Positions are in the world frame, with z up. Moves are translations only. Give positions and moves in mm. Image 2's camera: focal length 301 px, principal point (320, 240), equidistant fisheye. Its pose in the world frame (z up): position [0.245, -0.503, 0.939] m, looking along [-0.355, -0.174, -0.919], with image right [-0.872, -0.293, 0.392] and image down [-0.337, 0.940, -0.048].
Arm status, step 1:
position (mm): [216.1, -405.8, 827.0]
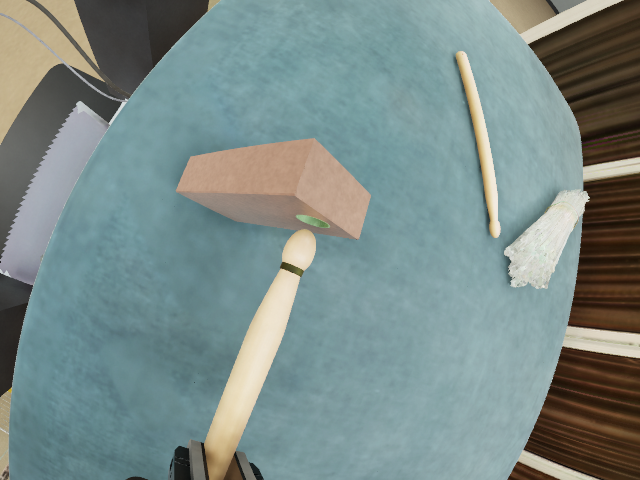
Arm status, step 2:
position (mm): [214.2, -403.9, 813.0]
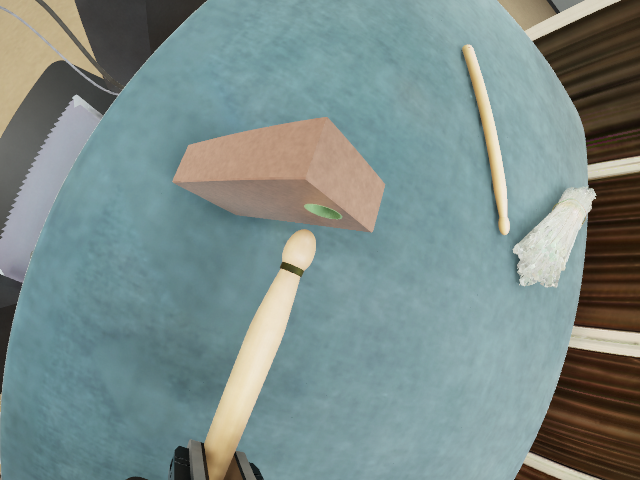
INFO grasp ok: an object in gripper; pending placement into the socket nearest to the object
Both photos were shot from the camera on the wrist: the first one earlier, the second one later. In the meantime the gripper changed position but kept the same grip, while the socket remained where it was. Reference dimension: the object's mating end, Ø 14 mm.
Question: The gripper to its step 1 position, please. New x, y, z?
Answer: [216.1, -405.8, 827.0]

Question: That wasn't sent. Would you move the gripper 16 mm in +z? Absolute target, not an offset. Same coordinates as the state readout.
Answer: [214.2, -403.9, 829.0]
